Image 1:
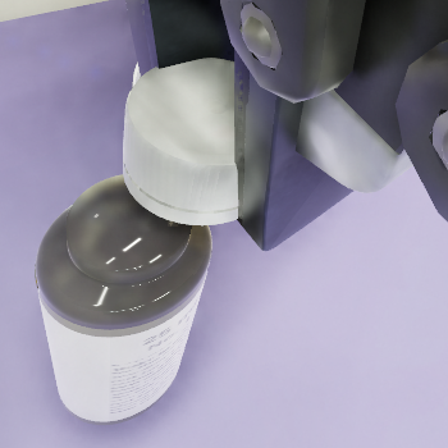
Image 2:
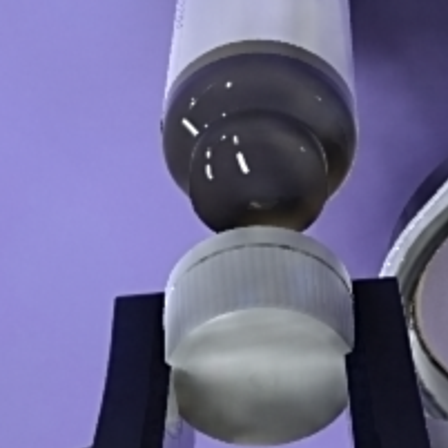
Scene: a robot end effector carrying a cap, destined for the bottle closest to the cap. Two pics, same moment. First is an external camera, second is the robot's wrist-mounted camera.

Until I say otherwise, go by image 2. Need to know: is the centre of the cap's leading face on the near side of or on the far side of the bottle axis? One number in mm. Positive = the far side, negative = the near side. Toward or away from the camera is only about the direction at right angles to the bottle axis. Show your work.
Image 2: leading end at (258, 297), bottle at (258, 191)
Image 1: leading end at (205, 166), bottle at (133, 217)
Let g be the gap along the axis, d the offset away from image 2's camera, and s the offset to the right in image 2
s ≈ 0.3 mm
In image 2 it looks 12.1 mm out along the axis: 0.61 g + 0.79 d = 12.1
In image 1 it looks 9.0 mm across the axis (right is positive): 0.92 d - 0.4 s = 9.0
Solving: g = 7.0 mm, d = 9.9 mm
=> 9.9

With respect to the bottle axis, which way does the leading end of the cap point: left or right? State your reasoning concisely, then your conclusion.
Leading end at (258, 297)
10 mm back along its center line: (260, 358)
If it were straight, that would be at (257, 358)
The difference has a component of 3.2 px right
At about 9.14 px/mm, that's 3.2 / 9.14 = 0.4 mm
Its back end leans asin(0.4 / 10) = 2° that way, so its leading end points left
=> Left

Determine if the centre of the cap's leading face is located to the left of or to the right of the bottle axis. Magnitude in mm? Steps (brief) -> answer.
Leading end at (258, 297), bottle at (258, 191)
Gap along the axis ≈ 6.9 mm
Pushed straight on, it lands at (259, 258)
Its miss has a component of 2.9 px right
Scale that way ≈ 8.5 px/mm
Offset = 2.9 / 8.5 = 0.3 mm
=> Right, 0.3 mm

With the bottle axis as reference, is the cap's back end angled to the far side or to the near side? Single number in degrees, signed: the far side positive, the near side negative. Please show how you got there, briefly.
Leading end at (258, 297)
10 mm back along its center line: (260, 358)
If it were straight, that would be at (257, 358)
The difference has a component of 0.1 px to the near side
At about 6.69 px/mm, that's 0.1 / 6.69 = 0.0 mm
Its back end leans asin(0.0 / 10) = 0° that way
=> 0
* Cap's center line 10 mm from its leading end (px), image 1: (213, 122)
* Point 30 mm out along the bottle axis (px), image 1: (144, 70)
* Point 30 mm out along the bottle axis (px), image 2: (254, 379)
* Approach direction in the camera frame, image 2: [-0.01, -0.54, 0.84]
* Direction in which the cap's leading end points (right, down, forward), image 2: [-0.04, -0.54, 0.84]
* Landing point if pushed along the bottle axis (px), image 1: (200, 191)

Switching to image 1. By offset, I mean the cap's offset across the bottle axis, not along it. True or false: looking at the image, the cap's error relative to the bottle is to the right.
True

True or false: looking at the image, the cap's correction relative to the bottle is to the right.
False
